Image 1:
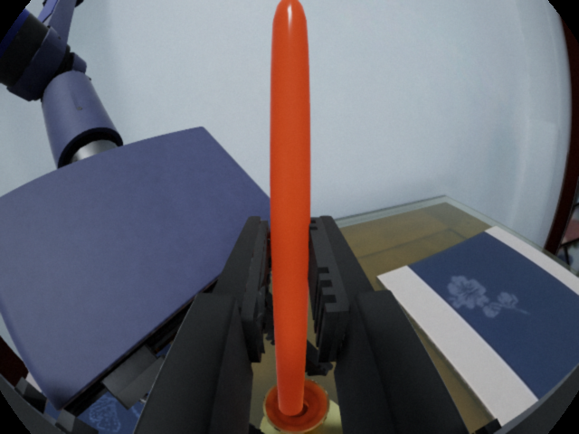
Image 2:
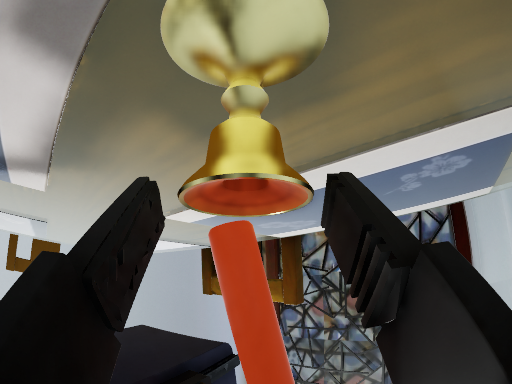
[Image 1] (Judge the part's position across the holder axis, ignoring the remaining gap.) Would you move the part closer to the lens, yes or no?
No
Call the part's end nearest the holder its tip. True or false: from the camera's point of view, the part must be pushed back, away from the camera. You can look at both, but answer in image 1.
True
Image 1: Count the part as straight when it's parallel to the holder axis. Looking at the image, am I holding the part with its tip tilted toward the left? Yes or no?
Yes
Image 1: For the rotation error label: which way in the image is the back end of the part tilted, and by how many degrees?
Right, 9°
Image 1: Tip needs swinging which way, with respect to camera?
Away from the camera.
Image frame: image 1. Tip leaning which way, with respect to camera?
Toward the camera.
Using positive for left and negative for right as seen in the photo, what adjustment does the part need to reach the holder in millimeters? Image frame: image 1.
-3 mm
